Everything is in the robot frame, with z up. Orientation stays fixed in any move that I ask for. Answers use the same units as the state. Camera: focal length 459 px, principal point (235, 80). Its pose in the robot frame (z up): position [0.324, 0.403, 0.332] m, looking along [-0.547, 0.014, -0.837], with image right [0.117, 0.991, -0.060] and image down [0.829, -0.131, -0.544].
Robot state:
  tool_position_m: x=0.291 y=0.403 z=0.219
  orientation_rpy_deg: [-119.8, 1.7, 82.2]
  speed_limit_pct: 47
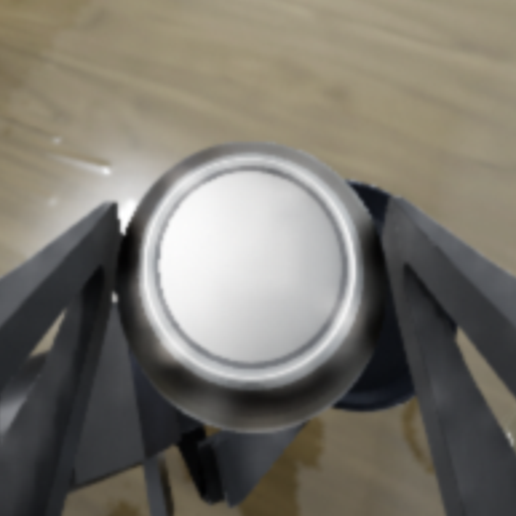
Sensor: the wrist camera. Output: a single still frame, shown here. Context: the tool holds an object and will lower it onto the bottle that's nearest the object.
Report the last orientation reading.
[-119.8, 1.7, 82.2]
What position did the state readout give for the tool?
x=0.291 y=0.403 z=0.219
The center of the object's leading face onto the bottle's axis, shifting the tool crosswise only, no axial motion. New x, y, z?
x=0.294 y=0.429 z=0.219
